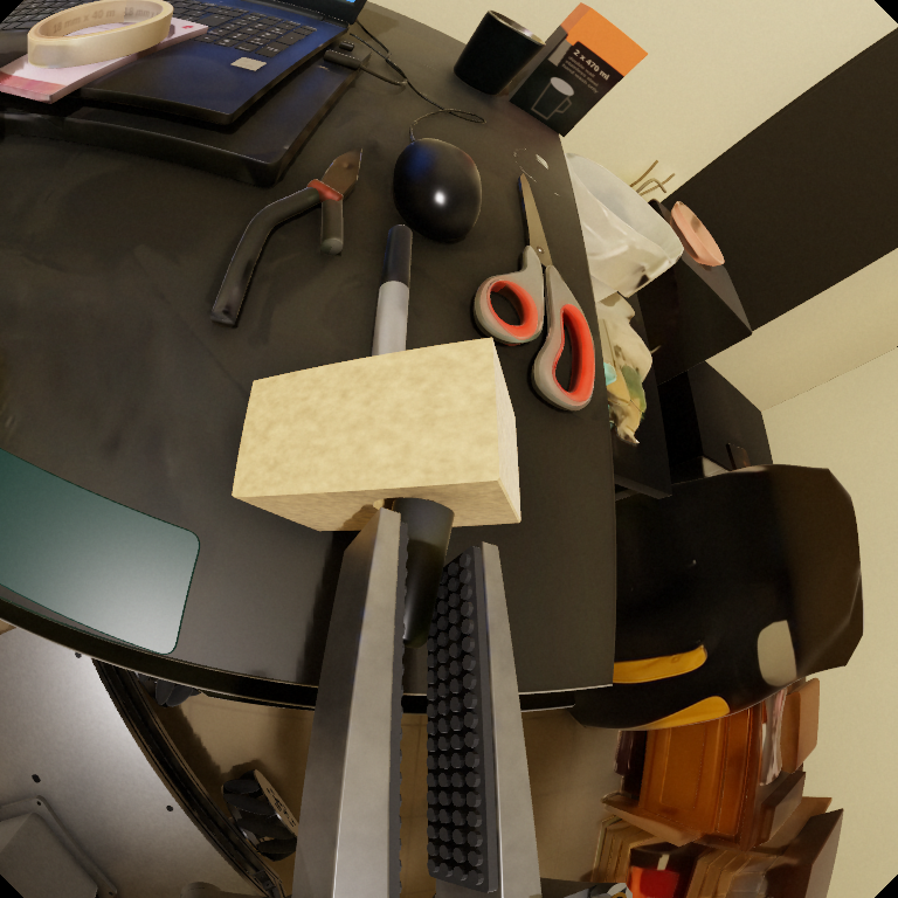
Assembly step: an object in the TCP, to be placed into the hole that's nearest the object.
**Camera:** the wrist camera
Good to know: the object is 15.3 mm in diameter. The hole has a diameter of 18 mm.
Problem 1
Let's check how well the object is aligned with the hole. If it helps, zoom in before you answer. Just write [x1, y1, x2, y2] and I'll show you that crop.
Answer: [310, 430, 510, 630]
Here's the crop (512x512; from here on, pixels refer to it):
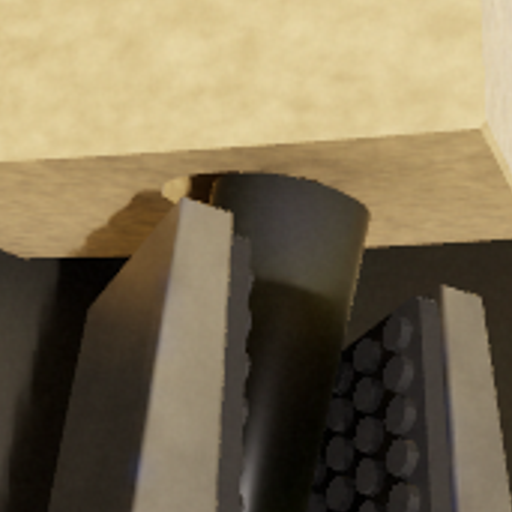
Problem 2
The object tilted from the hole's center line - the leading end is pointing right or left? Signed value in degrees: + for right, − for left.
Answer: 10.6
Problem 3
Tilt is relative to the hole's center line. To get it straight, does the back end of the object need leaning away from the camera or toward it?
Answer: Away from the camera
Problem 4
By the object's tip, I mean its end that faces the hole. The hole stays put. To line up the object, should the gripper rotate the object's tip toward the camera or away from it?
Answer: Rotate the tip 3.6° toward the camera.
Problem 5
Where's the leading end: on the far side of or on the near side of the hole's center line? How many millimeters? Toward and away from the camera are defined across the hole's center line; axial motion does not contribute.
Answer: 6.3 mm to the near side
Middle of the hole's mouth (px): (249, 194)
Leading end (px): (292, 201)
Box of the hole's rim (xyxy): [160, 171, 338, 214]
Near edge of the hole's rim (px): (248, 171)
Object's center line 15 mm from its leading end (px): (259, 353)
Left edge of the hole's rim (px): (160, 191)
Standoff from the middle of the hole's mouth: 2.1 mm
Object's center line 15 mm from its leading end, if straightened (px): (289, 357)
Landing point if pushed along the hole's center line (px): (292, 180)
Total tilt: 11.2°
